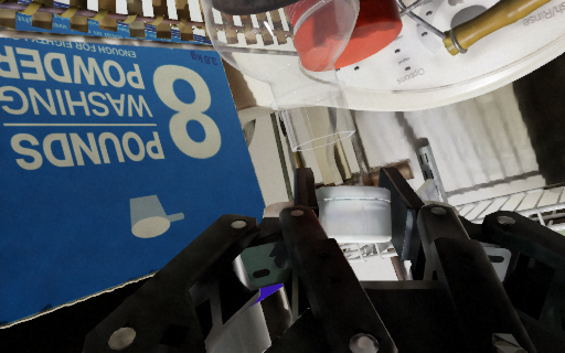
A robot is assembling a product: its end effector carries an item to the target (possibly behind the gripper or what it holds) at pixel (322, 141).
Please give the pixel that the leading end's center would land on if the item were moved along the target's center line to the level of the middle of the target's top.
(334, 139)
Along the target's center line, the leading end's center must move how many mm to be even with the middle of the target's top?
22.0 mm
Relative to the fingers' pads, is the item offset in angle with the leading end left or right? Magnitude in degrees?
Right, 1°
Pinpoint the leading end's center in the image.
(349, 192)
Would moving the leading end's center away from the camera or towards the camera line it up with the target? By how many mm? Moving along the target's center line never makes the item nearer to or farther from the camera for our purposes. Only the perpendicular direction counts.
Unclear from this view: somewhere between 12.0 mm towards and 1.0 mm away. I'd look again from closer, or from another side.
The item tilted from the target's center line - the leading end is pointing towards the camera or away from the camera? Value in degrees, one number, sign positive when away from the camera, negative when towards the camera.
9
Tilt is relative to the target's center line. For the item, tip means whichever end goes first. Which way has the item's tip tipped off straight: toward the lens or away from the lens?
Away from the lens, by 9°.
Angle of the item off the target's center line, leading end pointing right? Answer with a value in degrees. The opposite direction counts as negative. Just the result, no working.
14
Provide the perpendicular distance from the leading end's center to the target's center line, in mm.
5.3 mm
